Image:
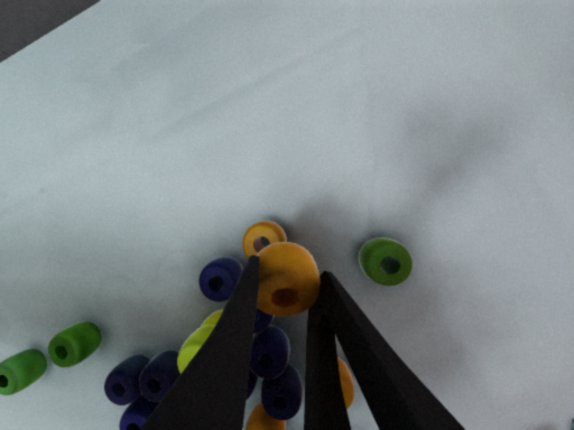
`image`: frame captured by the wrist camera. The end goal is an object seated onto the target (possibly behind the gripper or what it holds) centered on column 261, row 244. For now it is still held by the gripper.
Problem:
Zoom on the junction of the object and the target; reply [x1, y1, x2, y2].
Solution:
[180, 150, 370, 340]
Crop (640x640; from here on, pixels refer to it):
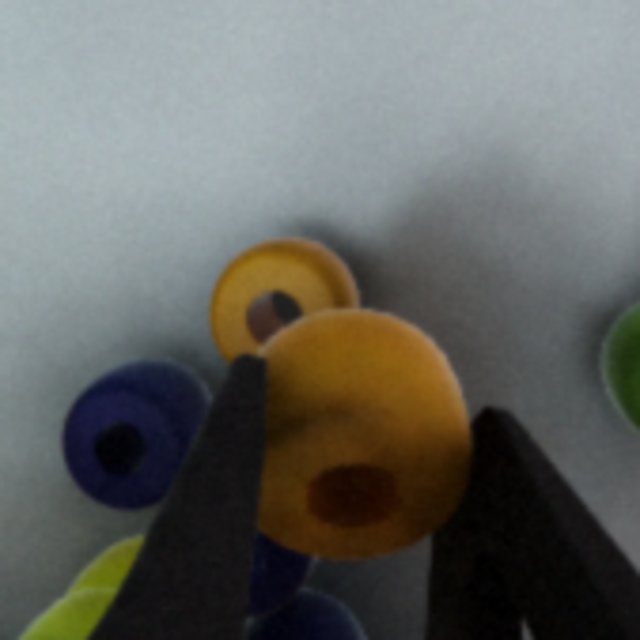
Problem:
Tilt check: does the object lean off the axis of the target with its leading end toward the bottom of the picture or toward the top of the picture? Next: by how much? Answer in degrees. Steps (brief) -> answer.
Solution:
Leading end at (347, 377)
10 mm back along its center line: (350, 436)
If it were straight, that would be at (337, 403)
The difference has a component of 36.1 px toward the bottom of the picture
At about 8.1 px/mm, that's 36.1 / 8.1 = 4.5 mm
Its back end leans asin(4.5 / 10) = 27° that way, so its leading end points toward the top of the picture
=> 27 degrees up
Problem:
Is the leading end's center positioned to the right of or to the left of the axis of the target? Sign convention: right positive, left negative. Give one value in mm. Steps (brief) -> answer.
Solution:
Leading end at (347, 377), target at (274, 319)
Gap along the axis ≈ 28.7 mm
Pushed straight on, it lands at (368, 329)
Its miss has a component of 93.8 px right
Scale that way ≈ 5.42 px/mm
Offset = 93.8 / 5.42 = 17.3 mm
=> 17.3
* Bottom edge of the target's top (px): (275, 386)
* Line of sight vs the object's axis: 44 degrees
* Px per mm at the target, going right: 5.3
